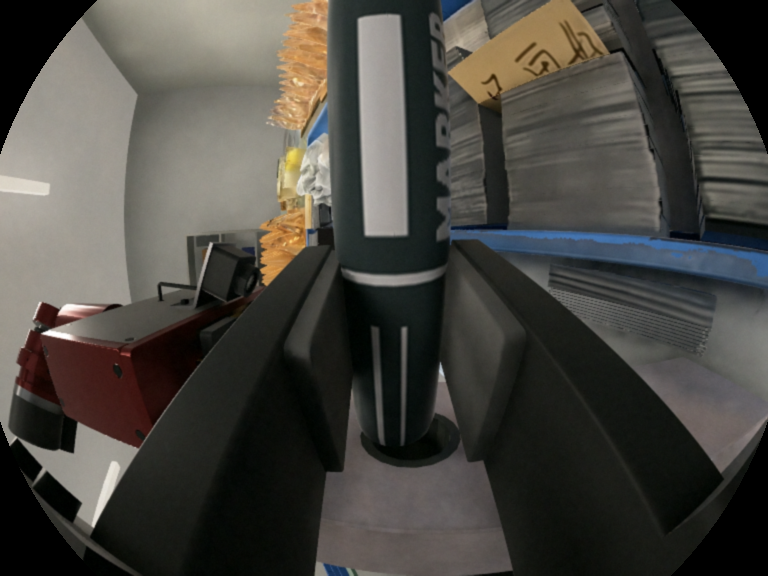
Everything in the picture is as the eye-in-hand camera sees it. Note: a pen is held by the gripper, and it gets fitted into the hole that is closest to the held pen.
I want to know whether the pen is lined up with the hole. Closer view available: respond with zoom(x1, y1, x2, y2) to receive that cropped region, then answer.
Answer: zoom(220, 160, 630, 570)
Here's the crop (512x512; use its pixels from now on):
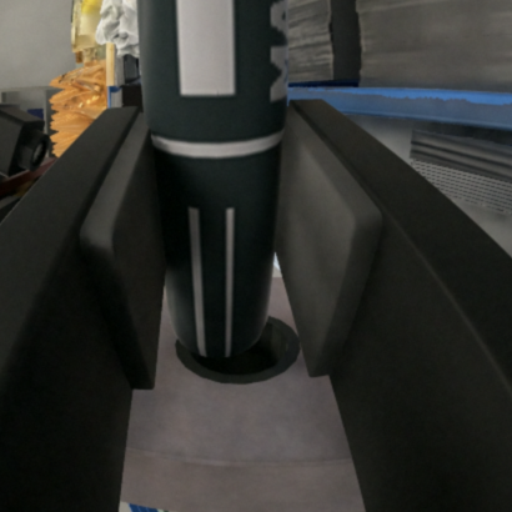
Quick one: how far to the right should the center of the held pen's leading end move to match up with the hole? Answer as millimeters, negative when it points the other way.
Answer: 5
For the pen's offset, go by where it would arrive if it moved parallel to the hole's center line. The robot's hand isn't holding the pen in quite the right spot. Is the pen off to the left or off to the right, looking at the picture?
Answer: It's off to the left.
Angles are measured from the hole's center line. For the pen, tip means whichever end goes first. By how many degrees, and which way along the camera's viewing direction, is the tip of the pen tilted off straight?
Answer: 15° away from the camera
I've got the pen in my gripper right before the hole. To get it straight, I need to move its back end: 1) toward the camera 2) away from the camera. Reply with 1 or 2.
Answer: 2
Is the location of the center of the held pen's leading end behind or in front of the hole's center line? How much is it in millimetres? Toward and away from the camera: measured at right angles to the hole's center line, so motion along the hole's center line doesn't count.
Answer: 2 mm behind
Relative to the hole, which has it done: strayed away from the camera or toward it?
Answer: away
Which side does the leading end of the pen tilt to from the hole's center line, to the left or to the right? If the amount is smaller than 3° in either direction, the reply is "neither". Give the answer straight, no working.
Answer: neither
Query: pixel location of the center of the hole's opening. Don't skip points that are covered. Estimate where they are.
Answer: [237, 342]
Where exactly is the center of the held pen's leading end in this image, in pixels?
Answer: [218, 322]
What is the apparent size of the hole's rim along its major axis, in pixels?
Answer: 100
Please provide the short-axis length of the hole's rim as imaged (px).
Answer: 58
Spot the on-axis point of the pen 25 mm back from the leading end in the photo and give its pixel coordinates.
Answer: [217, 236]
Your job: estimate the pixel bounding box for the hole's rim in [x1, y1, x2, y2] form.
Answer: [188, 316, 287, 375]
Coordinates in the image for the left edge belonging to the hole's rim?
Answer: [187, 342]
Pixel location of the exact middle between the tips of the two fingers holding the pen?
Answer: [217, 175]
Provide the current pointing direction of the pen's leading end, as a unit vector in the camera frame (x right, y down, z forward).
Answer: [0.03, 0.93, 0.37]
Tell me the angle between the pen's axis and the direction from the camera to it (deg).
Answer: 42
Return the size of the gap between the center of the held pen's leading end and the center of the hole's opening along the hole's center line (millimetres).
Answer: 5
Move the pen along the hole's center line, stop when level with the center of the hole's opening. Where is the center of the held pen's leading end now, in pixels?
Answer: [218, 338]
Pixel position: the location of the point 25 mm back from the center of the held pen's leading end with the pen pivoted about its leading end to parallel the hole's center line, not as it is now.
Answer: [217, 223]
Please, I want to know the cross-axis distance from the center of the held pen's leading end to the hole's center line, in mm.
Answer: 5
